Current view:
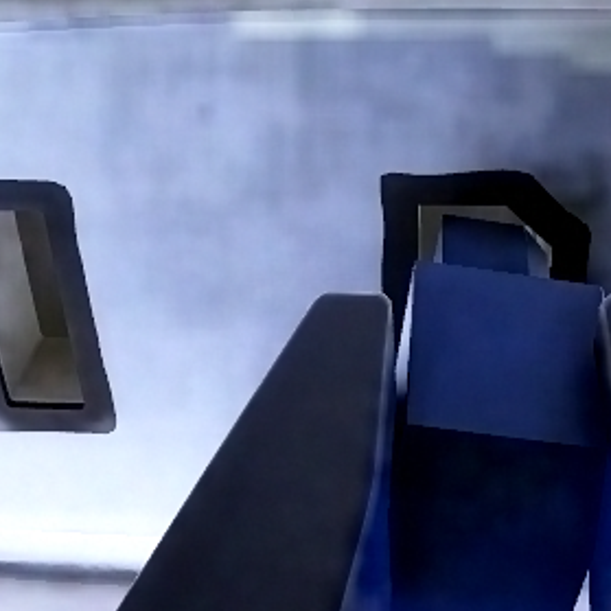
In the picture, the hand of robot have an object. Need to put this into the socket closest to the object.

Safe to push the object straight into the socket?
Yes. It's lined up and straight, so guide it straight in.
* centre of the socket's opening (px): [483, 310]
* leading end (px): [477, 314]
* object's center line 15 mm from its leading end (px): [480, 446]
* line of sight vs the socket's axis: 34°
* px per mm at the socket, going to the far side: 10.8
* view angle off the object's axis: 35°
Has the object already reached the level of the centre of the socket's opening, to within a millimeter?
yes
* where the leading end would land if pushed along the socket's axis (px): [477, 309]
